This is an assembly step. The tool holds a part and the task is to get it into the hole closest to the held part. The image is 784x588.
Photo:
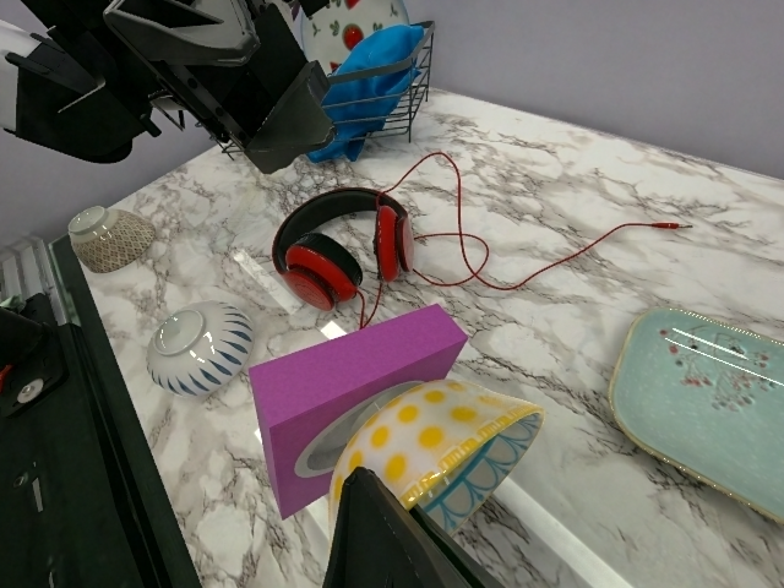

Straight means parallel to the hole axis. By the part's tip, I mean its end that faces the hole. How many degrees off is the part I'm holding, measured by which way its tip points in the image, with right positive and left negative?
-3.4°
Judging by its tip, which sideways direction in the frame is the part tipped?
Left
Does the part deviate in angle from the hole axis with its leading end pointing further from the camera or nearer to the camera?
further
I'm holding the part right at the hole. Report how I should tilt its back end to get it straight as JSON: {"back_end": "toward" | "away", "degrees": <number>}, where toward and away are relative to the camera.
{"back_end": "away", "degrees": 8.7}
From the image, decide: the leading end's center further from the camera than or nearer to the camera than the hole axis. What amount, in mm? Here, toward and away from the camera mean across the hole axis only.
Hard to tell from this view: somewhere between 25.0 mm nearer and 14.0 mm nearer. I'd look again from closer, or from another side.
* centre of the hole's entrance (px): (367, 429)
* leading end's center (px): (388, 417)
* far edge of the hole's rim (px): (377, 442)
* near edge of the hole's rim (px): (354, 412)
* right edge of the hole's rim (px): (420, 394)
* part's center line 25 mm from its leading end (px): (415, 455)
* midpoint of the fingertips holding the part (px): (387, 468)
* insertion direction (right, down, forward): [-0.53, -0.65, 0.54]
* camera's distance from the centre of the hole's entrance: 20.6 cm
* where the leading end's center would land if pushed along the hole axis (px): (383, 409)
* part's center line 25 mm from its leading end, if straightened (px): (413, 458)
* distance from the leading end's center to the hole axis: 20.7 mm
